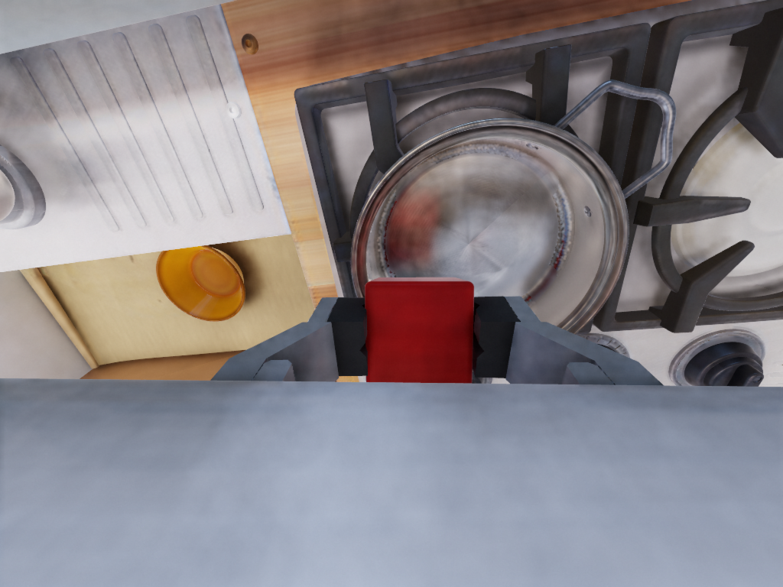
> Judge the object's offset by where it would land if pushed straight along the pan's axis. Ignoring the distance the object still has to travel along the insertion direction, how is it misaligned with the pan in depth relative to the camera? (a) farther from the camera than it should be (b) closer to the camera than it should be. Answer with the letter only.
a
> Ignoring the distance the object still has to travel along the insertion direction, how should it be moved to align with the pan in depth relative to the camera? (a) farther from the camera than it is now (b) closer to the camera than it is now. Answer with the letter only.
b
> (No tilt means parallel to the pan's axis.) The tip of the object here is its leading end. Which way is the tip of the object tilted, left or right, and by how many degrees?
Left, 6.0 degrees
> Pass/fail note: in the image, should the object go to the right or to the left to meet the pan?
To the right
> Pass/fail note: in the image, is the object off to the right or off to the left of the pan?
Off to the left
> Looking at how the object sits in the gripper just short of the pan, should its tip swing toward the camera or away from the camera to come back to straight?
Its tip should swing 22.1° toward the camera.
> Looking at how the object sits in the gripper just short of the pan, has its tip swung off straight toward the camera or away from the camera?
Its tip has swung 22.1° away from the camera.
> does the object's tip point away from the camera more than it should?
yes
